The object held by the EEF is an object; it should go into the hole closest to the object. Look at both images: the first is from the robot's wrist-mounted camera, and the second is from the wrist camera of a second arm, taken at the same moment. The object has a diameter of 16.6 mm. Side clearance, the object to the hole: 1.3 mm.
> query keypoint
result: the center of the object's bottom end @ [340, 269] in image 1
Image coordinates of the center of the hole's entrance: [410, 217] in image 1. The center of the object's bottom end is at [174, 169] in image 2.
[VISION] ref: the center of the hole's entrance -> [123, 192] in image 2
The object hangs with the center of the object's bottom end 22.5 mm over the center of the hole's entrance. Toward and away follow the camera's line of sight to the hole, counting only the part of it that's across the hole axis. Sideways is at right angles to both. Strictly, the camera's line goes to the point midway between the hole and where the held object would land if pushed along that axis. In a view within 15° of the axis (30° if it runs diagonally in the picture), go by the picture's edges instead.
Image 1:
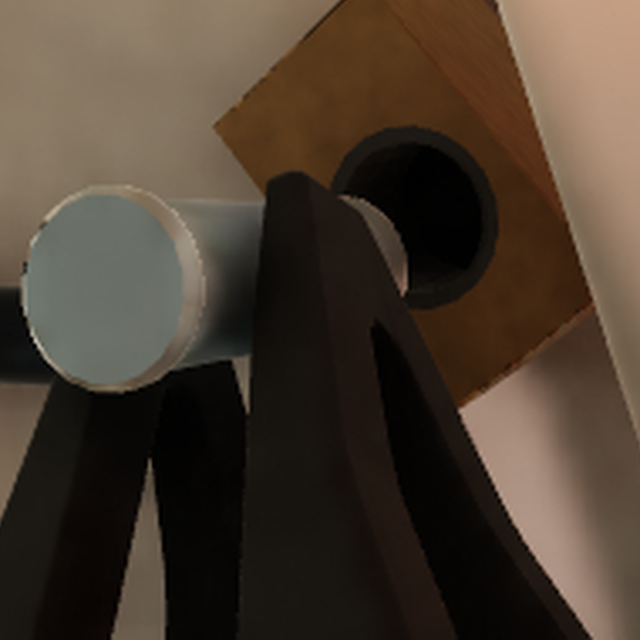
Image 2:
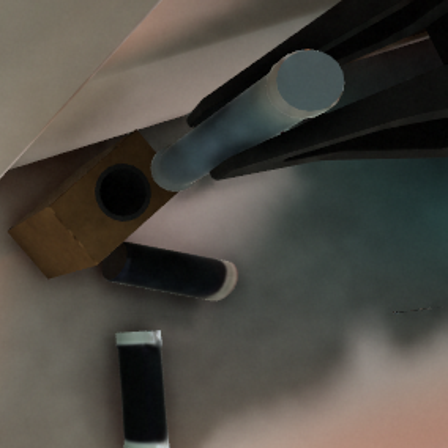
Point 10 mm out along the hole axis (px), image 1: [378, 227]
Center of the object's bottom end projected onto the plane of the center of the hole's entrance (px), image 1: [415, 242]
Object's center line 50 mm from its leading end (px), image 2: [309, 81]
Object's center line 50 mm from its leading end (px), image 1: [103, 288]
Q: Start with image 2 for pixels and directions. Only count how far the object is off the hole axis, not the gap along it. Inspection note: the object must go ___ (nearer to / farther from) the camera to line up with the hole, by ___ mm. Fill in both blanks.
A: Nearer to, 3 mm
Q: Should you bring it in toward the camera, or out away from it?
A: In toward the camera
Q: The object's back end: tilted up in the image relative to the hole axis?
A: Yes
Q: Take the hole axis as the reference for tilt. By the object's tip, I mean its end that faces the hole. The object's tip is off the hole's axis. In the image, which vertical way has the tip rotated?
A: Down
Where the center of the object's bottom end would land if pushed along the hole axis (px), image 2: [130, 190]
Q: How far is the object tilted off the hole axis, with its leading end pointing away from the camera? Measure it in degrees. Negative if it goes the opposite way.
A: 5
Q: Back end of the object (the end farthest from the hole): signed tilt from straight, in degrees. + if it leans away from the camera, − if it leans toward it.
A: -5°
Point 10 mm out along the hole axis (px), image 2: [140, 183]
